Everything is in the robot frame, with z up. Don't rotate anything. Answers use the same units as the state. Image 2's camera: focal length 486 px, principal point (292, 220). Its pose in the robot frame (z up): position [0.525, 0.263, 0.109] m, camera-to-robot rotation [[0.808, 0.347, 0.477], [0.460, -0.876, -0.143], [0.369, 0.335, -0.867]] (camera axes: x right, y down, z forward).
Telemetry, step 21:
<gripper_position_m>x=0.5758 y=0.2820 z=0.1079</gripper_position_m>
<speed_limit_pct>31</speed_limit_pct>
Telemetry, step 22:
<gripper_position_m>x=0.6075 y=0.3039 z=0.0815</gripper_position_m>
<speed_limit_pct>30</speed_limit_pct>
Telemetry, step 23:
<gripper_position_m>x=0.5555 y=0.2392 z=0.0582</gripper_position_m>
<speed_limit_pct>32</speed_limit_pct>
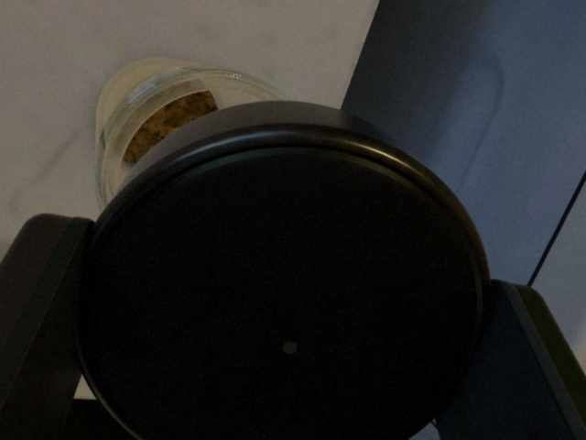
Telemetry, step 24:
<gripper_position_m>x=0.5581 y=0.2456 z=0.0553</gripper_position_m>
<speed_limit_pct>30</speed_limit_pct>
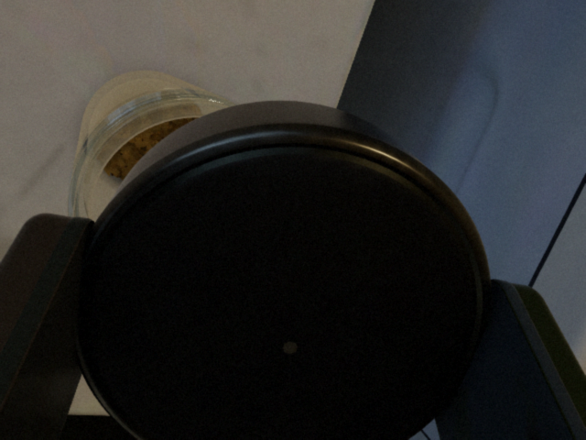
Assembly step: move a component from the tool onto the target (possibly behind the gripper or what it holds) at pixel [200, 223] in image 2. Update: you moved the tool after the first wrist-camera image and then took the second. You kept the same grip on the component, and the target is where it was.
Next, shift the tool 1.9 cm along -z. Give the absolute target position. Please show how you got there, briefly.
Now at x=0.5581 y=0.2456 z=0.0553
Move by x=0.0000 y=0.0000 z=-0.0190
x: 0.5581 + 0.0000 = 0.5581
y: 0.2456 + 0.0000 = 0.2456
z: 0.0553 - 0.0190 = 0.0363
=> x=0.5581 y=0.2456 z=0.0363
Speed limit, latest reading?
30%
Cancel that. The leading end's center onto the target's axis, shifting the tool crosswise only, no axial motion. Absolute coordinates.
x=0.5538 y=0.2412 z=0.0553
